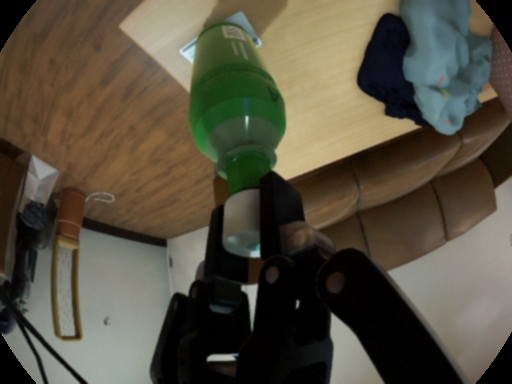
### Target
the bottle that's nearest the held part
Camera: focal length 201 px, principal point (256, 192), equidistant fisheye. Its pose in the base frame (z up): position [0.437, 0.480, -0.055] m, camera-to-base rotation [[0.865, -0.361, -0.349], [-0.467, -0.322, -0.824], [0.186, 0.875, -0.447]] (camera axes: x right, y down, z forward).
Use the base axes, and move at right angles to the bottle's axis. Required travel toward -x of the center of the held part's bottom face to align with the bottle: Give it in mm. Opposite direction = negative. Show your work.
Move to the right ≈ 0.1 mm, along [0.91, -0.41, 0.00]
Move away from the viewer ≈ 0.3 mm, along [-0.41, -0.91, 0.00]
x: 0.1 × 0.91 + 0.3 × -0.41 = 0.0 mm
Answer: 0.0

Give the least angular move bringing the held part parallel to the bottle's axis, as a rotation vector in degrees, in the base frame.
[14, 2, 0]

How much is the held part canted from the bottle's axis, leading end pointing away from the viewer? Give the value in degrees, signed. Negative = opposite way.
12

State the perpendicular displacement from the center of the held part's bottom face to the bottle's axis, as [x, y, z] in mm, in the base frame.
[0.0, -0.3, 0.0]

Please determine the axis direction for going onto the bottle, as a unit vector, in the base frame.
[0.00, 0.00, -1.00]

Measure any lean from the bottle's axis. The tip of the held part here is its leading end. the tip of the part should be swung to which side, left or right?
left

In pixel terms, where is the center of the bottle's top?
(253, 196)

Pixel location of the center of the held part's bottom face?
(255, 207)

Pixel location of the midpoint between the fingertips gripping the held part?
(253, 200)

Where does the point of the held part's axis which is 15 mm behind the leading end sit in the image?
(256, 235)

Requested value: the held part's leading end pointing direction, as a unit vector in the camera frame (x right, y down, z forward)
[-0.04, -0.78, 0.62]

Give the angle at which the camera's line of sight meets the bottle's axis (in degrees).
65

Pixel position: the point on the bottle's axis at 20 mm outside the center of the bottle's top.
(261, 234)

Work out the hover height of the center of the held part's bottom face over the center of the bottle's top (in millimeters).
6.1

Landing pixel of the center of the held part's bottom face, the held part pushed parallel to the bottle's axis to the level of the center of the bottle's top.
(253, 196)
